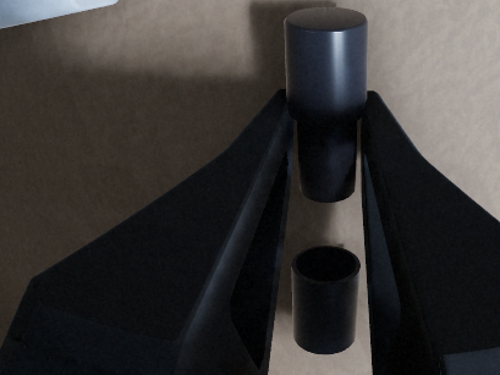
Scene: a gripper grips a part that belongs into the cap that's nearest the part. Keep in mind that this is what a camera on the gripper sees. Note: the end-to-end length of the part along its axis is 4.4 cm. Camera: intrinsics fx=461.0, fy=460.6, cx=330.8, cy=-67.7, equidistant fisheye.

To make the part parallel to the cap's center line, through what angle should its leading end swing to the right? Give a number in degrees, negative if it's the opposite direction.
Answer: -1
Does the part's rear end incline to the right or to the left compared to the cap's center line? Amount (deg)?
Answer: 1° left
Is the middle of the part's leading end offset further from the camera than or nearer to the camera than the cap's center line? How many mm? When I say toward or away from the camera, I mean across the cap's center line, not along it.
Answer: 1.9 mm further
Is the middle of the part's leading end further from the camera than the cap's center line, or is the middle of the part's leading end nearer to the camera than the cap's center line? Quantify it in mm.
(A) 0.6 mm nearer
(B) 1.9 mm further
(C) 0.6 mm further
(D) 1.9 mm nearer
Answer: B
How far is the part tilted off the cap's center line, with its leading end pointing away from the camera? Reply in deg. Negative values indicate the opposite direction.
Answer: 9
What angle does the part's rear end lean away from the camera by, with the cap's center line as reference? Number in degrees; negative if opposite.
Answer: -9
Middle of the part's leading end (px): [327, 186]
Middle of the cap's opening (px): [326, 263]
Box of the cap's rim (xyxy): [295, 247, 356, 281]
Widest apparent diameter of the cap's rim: 61 px
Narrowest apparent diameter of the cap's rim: 34 px
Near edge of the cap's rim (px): [325, 281]
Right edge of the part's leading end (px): [355, 185]
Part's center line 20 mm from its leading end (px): [326, 116]
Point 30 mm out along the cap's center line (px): [328, 166]
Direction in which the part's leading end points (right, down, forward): [0.00, 0.99, 0.10]
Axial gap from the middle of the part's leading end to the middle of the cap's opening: 23.5 mm
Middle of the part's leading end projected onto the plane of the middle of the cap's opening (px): [325, 259]
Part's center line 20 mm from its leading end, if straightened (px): [329, 111]
